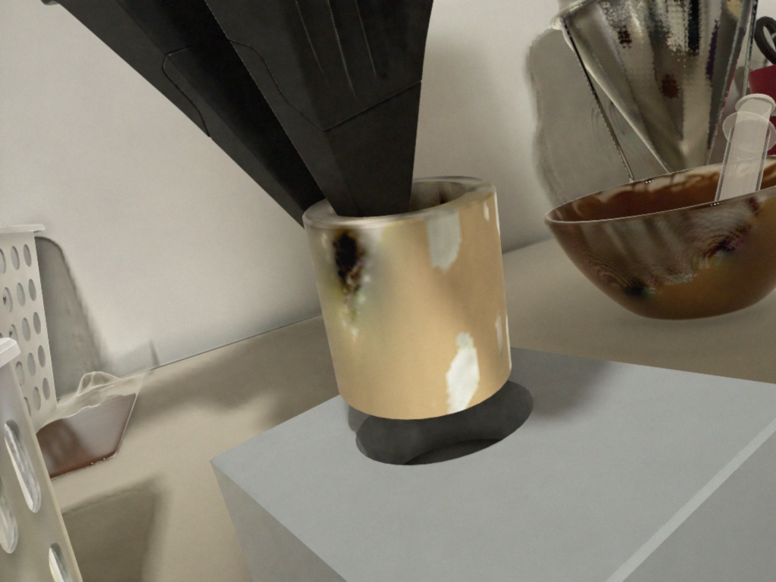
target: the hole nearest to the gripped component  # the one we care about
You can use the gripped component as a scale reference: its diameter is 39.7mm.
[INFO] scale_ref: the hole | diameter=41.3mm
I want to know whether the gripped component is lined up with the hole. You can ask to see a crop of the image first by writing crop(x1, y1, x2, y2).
crop(230, 160, 600, 530)
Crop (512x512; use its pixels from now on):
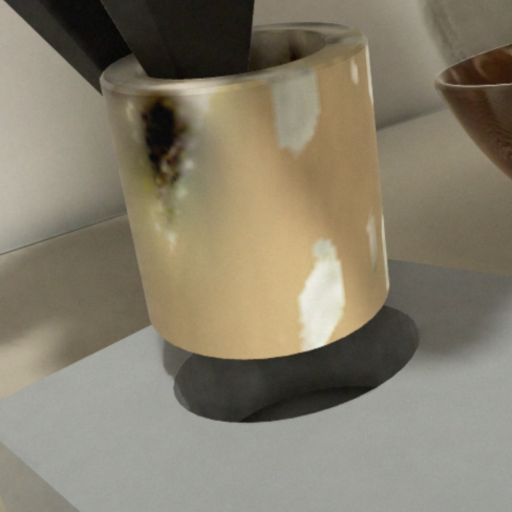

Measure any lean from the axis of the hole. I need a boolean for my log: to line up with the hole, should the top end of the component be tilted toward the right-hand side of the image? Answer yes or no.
no

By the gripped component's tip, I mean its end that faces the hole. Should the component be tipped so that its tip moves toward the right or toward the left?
Its tip should move toward the right.

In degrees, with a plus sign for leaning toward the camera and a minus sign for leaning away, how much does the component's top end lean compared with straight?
+9°

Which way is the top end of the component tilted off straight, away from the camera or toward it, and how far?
Toward the camera, 9 degrees

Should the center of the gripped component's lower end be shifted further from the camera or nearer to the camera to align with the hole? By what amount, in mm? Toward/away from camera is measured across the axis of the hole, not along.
Nearer, 2.5 mm

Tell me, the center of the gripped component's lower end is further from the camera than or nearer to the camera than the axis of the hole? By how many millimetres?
Further, 2.5 mm

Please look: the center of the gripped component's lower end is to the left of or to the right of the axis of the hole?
Left

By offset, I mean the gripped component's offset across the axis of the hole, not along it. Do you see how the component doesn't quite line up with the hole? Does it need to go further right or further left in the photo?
It needs to go further right.
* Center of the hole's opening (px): (293,354)
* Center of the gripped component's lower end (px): (267,290)
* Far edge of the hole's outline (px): (281,310)
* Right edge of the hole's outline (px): (415,322)
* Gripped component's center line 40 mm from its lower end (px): (231,54)
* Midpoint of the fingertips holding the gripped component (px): (179,120)
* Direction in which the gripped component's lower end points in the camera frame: [0.15, 0.92, 0.35]
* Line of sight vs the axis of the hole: 66°
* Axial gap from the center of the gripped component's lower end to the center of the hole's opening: 11.1 mm
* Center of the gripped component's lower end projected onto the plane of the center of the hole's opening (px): (283,350)
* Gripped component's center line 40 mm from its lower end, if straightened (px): (203,54)
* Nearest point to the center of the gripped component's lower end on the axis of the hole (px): (277,292)
